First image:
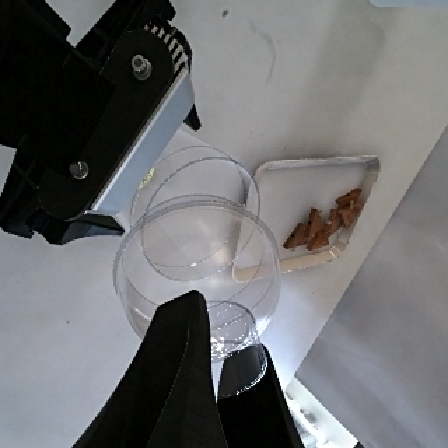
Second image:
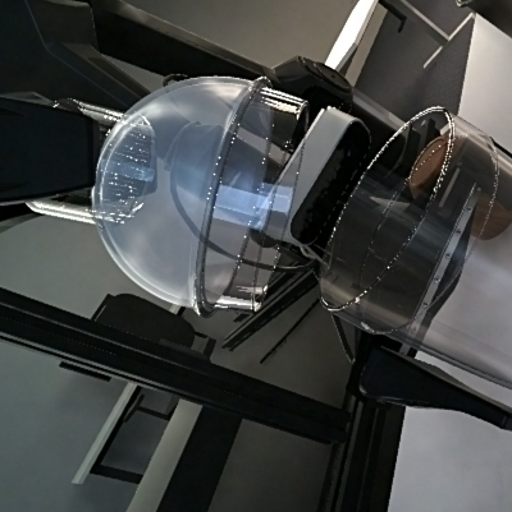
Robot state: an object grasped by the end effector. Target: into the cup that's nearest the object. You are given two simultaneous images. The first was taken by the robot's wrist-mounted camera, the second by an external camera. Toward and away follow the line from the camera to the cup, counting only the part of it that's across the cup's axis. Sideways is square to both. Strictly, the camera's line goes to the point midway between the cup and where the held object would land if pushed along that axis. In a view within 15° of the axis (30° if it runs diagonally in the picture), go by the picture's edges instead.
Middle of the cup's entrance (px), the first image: (205, 226)
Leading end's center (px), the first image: (194, 260)
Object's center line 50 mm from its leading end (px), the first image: (208, 327)
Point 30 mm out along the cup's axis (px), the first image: (230, 249)
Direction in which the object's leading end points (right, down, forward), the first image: [-0.13, -0.67, 0.73]
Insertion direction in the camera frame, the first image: [-0.46, -0.59, 0.67]
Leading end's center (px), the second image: (284, 207)
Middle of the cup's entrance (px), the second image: (378, 203)
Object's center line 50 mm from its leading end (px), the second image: (137, 173)
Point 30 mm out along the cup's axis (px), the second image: (307, 160)
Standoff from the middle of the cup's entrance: 27.2 mm
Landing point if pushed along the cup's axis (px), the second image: (346, 240)
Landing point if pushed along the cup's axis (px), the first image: (174, 237)
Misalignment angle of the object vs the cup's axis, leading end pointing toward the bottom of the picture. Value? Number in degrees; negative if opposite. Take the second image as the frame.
-16
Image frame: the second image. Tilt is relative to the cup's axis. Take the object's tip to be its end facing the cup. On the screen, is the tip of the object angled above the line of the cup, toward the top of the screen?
Yes
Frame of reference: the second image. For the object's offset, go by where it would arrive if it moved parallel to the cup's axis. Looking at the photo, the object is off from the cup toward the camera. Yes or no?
No
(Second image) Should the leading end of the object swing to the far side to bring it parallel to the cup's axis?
Yes
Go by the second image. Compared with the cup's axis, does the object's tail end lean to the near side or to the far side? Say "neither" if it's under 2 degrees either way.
Far side
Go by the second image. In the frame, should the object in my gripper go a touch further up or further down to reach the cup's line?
up
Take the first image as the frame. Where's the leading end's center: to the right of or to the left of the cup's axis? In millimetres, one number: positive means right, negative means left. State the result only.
-18.5
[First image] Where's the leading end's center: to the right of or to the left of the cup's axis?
Left
